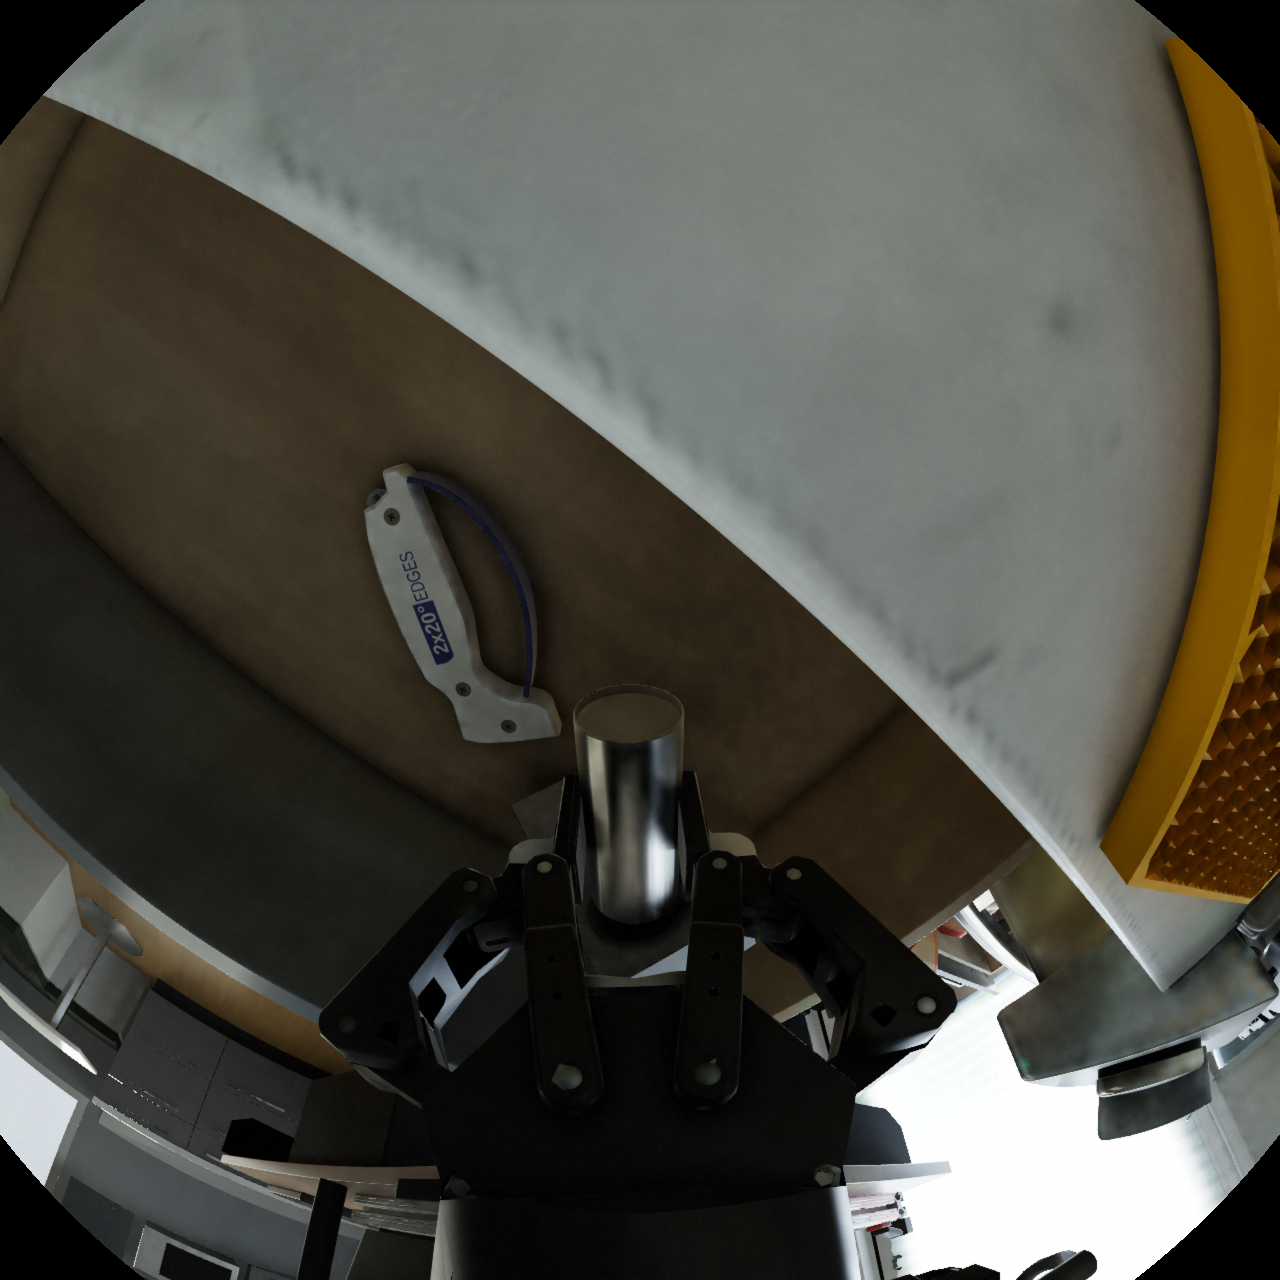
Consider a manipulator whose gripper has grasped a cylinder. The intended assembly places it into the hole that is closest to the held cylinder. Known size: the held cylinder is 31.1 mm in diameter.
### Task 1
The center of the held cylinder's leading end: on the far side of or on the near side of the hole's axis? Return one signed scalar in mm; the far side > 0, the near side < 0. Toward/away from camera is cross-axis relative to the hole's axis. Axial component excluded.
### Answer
2
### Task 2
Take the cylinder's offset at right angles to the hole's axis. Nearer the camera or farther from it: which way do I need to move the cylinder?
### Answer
Nearer the camera.
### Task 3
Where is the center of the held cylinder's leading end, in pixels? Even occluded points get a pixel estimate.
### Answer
(634, 890)
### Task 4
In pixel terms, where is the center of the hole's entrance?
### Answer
(637, 902)
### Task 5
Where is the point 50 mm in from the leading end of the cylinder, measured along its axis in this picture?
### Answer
(631, 786)
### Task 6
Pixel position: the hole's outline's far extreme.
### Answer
(623, 872)
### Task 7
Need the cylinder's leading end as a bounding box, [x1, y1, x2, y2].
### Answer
[591, 860, 677, 924]
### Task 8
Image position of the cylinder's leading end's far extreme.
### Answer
(622, 861)
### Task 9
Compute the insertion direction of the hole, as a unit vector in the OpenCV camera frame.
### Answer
[0.26, 0.87, 0.43]
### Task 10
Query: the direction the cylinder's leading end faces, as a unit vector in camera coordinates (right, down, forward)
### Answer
[0.02, 0.91, 0.42]
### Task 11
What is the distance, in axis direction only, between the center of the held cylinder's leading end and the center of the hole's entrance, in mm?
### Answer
5 mm
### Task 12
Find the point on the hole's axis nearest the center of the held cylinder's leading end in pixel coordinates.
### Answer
(634, 895)
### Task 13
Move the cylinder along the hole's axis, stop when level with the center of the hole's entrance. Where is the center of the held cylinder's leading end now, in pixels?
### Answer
(638, 898)
